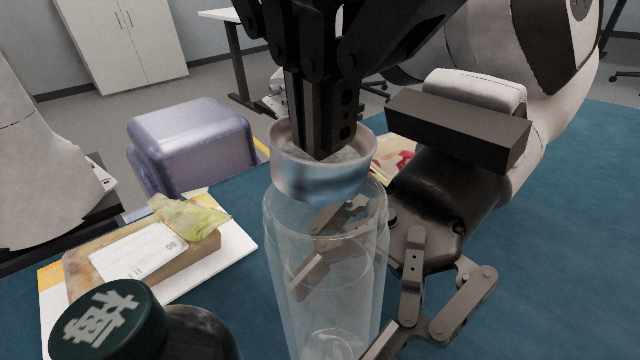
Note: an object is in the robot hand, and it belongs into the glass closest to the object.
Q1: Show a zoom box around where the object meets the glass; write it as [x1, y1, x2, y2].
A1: [190, 90, 400, 300]
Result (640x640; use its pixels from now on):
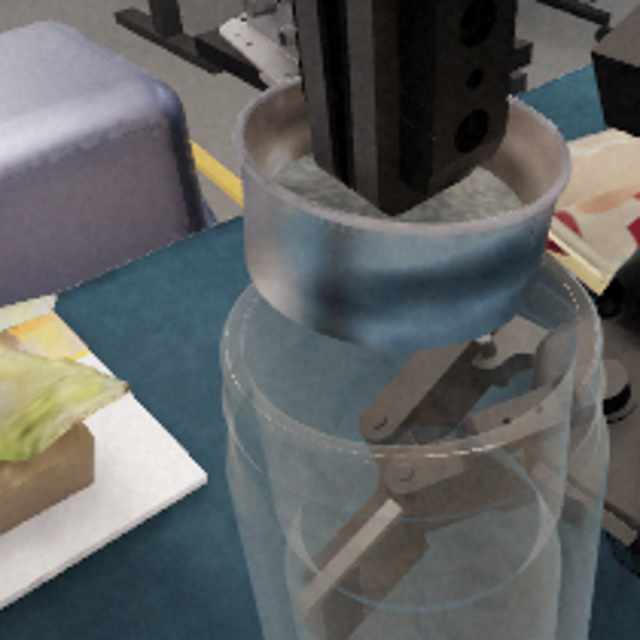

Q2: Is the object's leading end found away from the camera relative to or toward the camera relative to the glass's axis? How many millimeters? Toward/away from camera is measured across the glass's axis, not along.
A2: Away, 7.7 mm

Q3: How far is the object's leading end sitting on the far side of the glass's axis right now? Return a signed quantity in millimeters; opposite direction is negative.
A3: 7.7

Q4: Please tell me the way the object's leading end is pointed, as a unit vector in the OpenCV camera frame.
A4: [-0.09, 0.81, 0.58]

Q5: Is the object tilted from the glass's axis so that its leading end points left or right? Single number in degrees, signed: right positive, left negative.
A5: -8.3

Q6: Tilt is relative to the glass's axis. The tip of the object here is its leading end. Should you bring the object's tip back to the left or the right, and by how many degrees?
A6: The right, 8.3°

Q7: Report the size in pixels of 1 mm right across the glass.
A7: 6.2

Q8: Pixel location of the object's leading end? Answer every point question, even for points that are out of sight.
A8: [391, 255]

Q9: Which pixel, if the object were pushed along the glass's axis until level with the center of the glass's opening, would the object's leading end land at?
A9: [394, 293]

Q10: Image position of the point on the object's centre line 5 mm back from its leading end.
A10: [394, 230]

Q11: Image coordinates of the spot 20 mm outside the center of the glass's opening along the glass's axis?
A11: [403, 216]

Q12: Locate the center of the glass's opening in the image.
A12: [409, 321]

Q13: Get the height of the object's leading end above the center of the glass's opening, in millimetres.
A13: 7.8 mm
